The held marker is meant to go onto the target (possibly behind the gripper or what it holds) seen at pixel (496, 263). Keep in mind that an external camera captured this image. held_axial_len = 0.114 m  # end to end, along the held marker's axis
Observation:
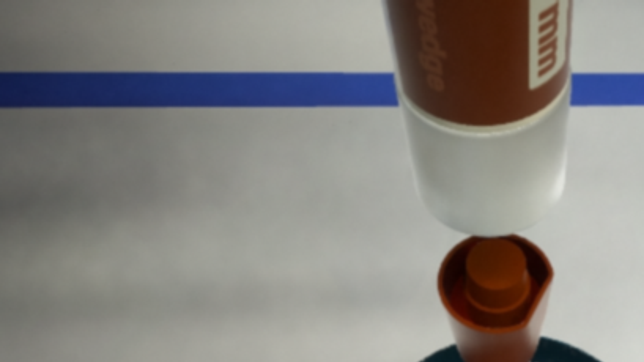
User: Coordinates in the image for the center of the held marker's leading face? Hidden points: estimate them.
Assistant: (490, 177)

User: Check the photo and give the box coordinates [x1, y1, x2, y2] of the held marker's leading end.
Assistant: [415, 122, 564, 238]

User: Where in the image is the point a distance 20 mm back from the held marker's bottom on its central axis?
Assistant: (481, 39)

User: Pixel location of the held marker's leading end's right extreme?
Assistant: (564, 176)

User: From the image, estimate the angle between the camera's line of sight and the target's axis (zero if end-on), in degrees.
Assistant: 31.5°

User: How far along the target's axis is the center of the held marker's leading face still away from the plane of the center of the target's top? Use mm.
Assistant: 26.1 mm

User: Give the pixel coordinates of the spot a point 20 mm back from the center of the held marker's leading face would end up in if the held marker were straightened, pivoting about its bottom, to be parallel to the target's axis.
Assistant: (488, 47)

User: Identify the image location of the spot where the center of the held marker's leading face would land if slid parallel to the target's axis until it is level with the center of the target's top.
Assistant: (492, 286)

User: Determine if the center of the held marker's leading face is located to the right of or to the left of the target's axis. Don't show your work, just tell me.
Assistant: Left

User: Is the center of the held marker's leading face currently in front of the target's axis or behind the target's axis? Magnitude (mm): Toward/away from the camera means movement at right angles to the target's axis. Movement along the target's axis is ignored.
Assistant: In front, 4.0 mm

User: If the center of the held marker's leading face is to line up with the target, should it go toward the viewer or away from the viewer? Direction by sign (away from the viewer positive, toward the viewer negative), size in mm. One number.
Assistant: 4.0

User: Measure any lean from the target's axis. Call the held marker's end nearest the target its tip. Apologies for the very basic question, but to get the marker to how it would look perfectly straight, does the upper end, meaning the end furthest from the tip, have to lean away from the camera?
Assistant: No

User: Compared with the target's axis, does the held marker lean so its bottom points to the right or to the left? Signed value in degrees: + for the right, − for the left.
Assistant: 1.8

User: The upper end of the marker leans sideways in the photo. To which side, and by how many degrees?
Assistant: Left, 1.8°
